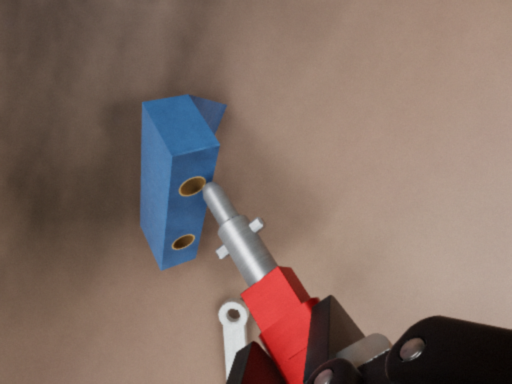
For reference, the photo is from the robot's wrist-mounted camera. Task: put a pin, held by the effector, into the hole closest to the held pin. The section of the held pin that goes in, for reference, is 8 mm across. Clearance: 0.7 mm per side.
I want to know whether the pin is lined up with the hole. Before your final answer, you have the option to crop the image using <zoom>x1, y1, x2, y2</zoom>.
<zoom>130, 140, 250, 260</zoom>
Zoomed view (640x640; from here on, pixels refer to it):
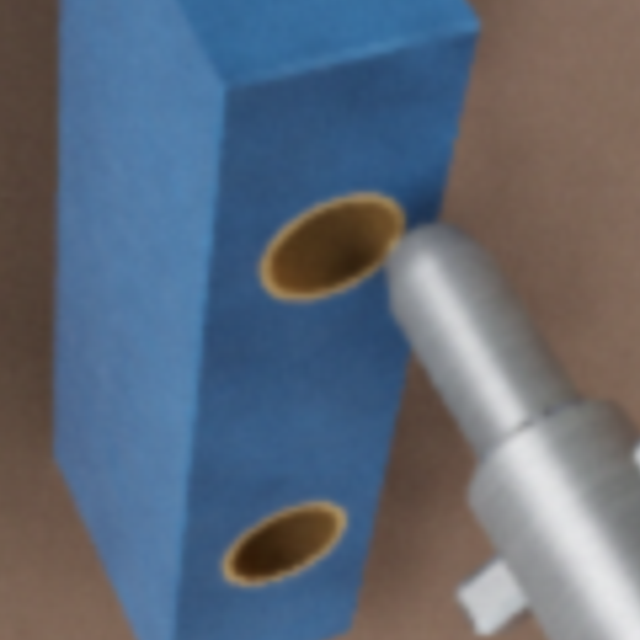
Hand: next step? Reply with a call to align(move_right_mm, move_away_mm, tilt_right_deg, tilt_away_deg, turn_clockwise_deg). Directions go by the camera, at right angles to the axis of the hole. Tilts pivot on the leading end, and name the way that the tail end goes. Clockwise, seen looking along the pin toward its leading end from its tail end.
align(-5.3, -0.3, -1, -4, 0)
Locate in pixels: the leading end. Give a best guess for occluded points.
(420, 245)
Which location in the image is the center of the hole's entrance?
(333, 248)
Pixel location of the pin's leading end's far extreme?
(430, 264)
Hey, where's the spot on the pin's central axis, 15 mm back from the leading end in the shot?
(524, 416)
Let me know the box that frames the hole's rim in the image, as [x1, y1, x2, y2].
[269, 201, 395, 294]
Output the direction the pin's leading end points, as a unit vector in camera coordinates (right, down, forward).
[-0.50, -0.76, 0.41]
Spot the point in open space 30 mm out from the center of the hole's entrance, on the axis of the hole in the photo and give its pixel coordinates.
(528, 598)
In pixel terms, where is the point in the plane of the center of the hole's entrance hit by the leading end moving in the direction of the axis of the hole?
(401, 212)
